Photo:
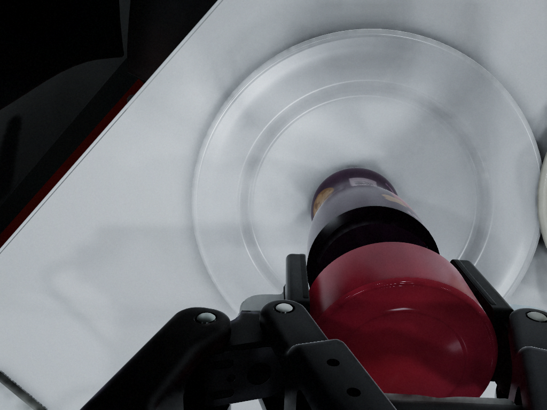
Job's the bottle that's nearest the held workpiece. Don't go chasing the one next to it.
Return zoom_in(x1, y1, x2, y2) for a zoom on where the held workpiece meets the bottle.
zoom_in(230, 140, 500, 410)
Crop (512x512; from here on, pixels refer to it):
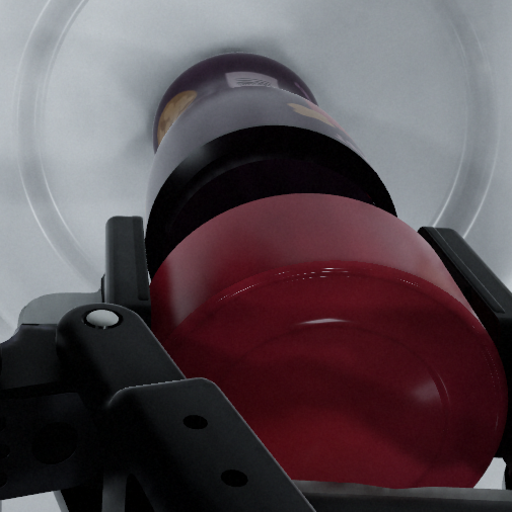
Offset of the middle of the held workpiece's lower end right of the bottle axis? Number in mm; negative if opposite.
-0.3
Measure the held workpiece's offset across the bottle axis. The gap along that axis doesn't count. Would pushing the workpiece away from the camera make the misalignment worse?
Yes
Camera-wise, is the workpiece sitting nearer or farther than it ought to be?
farther
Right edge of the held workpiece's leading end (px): x=454, y=293
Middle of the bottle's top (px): x=278, y=269
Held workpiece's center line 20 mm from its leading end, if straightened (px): x=315, y=398
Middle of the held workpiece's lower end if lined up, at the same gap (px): x=296, y=328
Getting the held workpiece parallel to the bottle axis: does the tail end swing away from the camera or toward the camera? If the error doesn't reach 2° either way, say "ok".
Toward
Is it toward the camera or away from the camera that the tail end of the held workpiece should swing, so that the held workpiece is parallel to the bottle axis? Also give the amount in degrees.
Toward, 9°
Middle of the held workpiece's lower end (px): x=295, y=333
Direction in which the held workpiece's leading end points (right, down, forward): [0.04, -0.37, 0.93]
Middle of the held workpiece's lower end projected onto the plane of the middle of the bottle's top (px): x=277, y=273
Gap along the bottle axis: 25.0 mm
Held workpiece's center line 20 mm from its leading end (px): x=320, y=417
